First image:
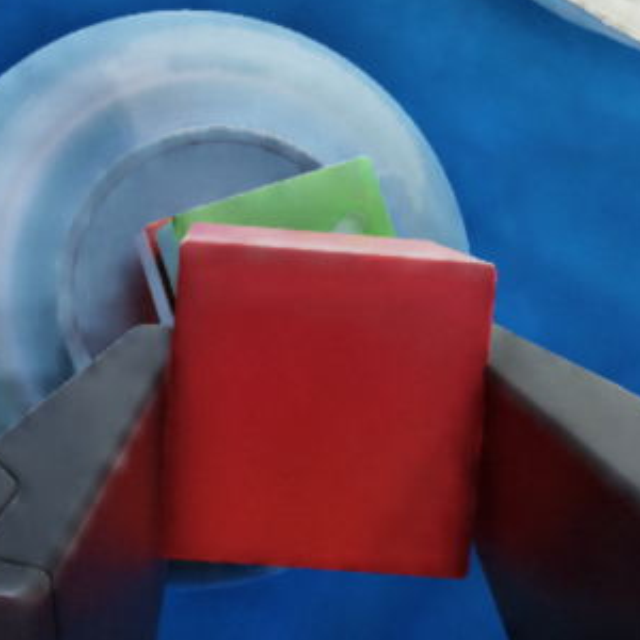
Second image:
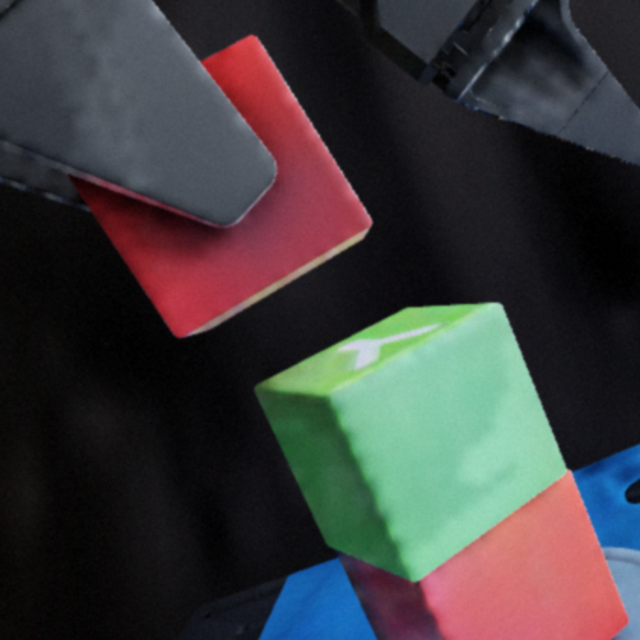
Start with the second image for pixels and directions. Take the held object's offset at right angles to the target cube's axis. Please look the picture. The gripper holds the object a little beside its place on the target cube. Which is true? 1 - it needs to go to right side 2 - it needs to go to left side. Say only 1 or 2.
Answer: 1

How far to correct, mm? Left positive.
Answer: -8.4 mm

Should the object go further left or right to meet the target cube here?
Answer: right

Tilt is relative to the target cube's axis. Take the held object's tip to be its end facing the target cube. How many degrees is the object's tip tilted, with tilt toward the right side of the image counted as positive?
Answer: 9°

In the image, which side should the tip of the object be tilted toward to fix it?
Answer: Left

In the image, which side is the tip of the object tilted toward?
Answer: Right

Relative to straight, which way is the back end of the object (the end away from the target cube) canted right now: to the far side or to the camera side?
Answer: Far side

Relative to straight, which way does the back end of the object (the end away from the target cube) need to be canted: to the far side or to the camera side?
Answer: Camera side

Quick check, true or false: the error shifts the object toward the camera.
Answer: False

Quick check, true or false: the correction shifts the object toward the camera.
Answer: True
